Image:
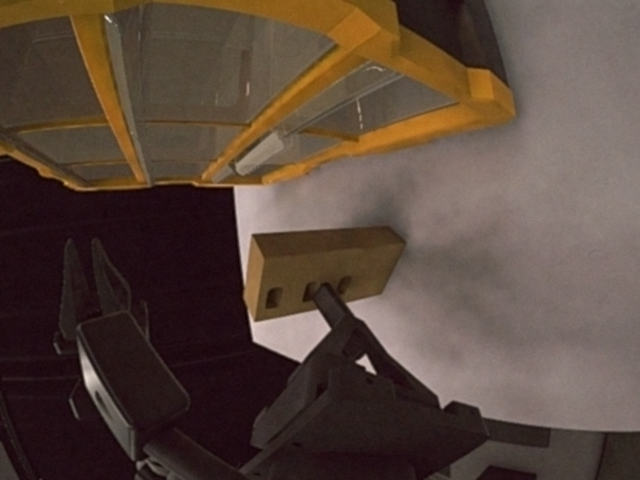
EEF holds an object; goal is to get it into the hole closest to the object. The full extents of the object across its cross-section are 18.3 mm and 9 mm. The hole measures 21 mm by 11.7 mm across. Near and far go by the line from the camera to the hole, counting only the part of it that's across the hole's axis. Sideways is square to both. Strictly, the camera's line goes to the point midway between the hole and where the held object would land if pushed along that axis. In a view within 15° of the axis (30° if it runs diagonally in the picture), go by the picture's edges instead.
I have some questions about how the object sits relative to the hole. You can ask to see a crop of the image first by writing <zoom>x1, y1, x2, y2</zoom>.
<zoom>270, 250, 380, 360</zoom>
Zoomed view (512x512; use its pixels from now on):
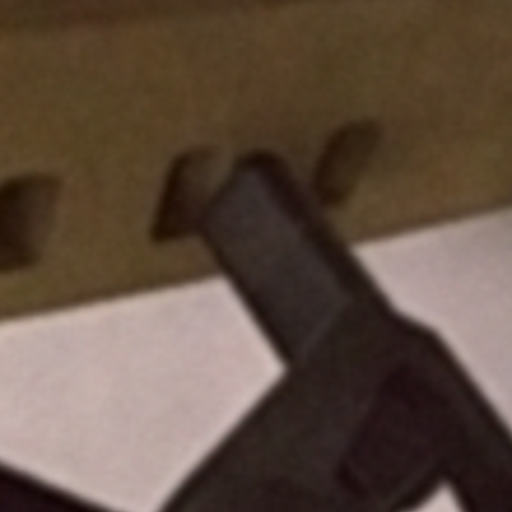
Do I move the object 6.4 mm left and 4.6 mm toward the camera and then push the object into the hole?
Not yet. Twist the object 26 deg counterclockwise, as seen from its back end. Then make that move, and guide it straight in.
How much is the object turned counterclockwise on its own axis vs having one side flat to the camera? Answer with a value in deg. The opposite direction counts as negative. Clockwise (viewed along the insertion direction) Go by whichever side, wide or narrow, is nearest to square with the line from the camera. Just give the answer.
+27
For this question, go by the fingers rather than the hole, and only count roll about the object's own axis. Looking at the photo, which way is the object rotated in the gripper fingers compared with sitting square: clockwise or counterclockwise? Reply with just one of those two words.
clockwise
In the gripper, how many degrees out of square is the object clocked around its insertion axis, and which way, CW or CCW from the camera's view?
9° CW
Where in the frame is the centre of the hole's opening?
(190, 195)
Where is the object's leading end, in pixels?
(234, 188)
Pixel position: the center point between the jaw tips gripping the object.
(352, 366)
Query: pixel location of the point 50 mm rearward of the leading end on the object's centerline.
(406, 432)
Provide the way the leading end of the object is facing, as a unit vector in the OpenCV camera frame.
[-0.46, -0.57, 0.68]
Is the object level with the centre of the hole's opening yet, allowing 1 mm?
Yes
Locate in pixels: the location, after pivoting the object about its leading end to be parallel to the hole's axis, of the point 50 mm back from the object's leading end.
(403, 434)
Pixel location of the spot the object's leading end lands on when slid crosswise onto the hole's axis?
(191, 196)
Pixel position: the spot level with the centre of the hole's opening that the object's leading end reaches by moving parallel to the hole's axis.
(234, 187)
